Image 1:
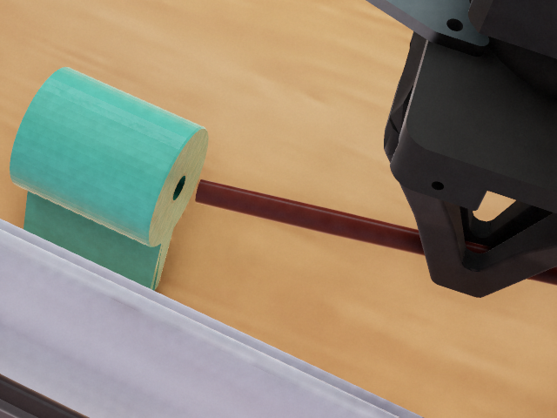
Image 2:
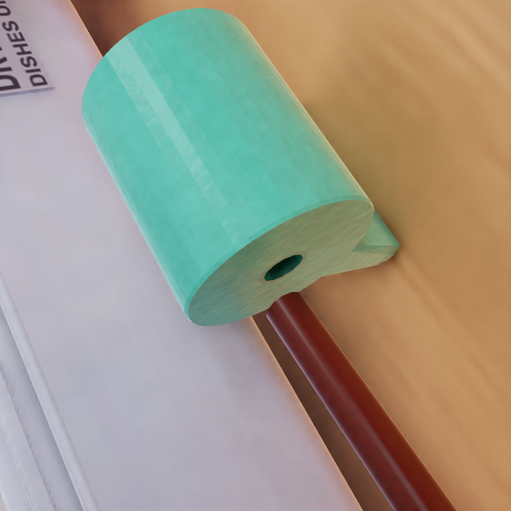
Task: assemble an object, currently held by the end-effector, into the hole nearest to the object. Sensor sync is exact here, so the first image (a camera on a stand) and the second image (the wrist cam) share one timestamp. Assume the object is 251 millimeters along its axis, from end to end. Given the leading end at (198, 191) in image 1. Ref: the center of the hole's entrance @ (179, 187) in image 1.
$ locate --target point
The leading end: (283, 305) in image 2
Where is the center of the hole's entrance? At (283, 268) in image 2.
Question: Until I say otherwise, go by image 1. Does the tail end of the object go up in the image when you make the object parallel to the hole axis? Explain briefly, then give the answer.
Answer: Leading end at (198, 191)
50 mm back along its center line: (381, 233)
If it were straight, that would be at (369, 267)
The difference has a component of 36.5 px up in the image
At about 3.83 px/mm, that's 36.5 / 3.83 = 9.5 mm
Its tail end leans asin(9.5 / 50) = 11° that way, so its leading end points down in the image
So: no
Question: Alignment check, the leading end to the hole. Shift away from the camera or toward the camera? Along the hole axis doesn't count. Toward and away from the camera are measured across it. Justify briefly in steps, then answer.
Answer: Image 1: leading end at (198, 191), hole at (179, 187)
Image 2: leading end at (283, 305), hole at (283, 268)
Let g be the gap along the axis, d the offset away from image 1's camera, and s the offset downward in image 1
s ≈ -1.4 mm
In image 1 it looks 5.0 mm out along the axis: 0.97 g + 0.23 d = 5.0
In image 2 it looks -3.0 mm across the axis (right is positive): 0.99 d - 0.14 s = -3.0
Solving: g = 5.9 mm, d = -3.2 mm
So: away
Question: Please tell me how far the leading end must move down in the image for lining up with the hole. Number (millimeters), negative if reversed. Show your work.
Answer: Leading end at (198, 191), hole at (179, 187)
Gap along the axis ≈ 6.0 mm
Pushed straight in, it lands at (178, 182)
Its miss has a component of 5.2 px up in the image
Scale that way ≈ 3.73 px/mm
Offset = 5.2 / 3.73 = 1.4 mm
So: 1.4
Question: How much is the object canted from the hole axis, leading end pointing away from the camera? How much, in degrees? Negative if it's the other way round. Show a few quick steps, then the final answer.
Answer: If it were straight, the object would be seen about 77° from end-on
It's seen about 80° from end-on
Its tail end leans 80 - 77 = 3° away from the camera, so its leading end points toward the camera
So: -3
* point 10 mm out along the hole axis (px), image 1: (212, 202)
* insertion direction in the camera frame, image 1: [-0.90, -0.40, 0.17]
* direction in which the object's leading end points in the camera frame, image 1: [-0.97, -0.22, 0.12]
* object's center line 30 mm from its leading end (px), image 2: (400, 473)
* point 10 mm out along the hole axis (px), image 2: (314, 319)
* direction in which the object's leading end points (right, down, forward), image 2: [-0.49, -0.70, 0.52]
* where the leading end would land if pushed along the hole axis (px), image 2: (265, 274)
